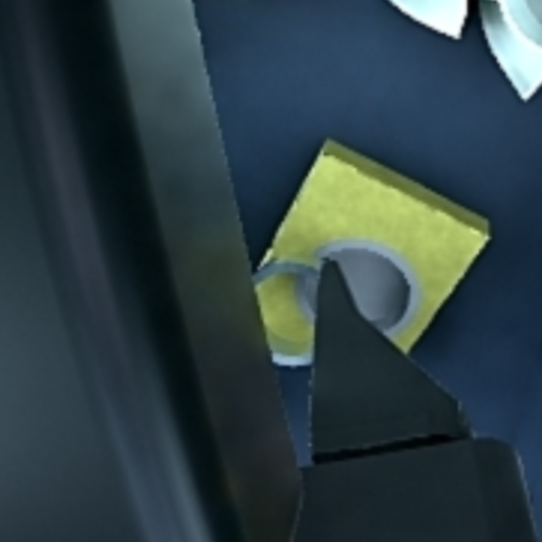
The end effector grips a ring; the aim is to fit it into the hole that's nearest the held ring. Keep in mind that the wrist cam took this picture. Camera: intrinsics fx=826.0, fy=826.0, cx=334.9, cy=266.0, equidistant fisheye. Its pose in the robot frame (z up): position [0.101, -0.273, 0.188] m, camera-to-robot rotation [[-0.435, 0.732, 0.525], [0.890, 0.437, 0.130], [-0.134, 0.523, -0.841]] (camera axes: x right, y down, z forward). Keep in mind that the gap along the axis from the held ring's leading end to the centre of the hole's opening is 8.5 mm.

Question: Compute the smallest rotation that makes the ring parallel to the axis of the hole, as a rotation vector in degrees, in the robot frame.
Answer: [-8, 19, 0]

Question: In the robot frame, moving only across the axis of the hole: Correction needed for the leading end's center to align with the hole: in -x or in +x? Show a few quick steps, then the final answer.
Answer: Move right ≈ 13.0 mm, along [-0.24, 0.97, 0.00]
Move away from the camera ≈ -0.6 mm, along [0.97, 0.24, 0.00]
x: 13.0 × -0.24 + -0.6 × 0.97 = -3.7 mm
Final answer: -x

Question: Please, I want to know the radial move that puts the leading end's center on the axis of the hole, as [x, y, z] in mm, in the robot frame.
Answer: [-3.7, 12.5, 0.0]

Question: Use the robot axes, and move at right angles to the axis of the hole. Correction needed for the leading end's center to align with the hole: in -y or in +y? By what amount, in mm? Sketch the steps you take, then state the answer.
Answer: Move right ≈ 13.0 mm, along [-0.24, 0.97, 0.00]
Move away from the camera ≈ -0.6 mm, along [0.97, 0.24, 0.00]
y: 13.0 × 0.97 + -0.6 × 0.24 = 12.5 mm
Final answer: +y, 12.5 mm

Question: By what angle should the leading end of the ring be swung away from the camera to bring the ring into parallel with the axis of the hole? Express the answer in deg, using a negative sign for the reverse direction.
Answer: -20

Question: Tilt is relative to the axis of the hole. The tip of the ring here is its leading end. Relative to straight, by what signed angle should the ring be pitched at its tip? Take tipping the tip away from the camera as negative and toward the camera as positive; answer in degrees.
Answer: +20°
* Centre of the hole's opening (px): (357, 293)
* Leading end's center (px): (297, 302)
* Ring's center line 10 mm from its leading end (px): (291, 313)
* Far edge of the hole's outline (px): (345, 334)
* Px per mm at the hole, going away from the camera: 3.5
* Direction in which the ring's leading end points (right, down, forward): [0.11, -0.20, 0.97]
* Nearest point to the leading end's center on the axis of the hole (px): (353, 314)
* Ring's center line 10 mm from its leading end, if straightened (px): (290, 327)
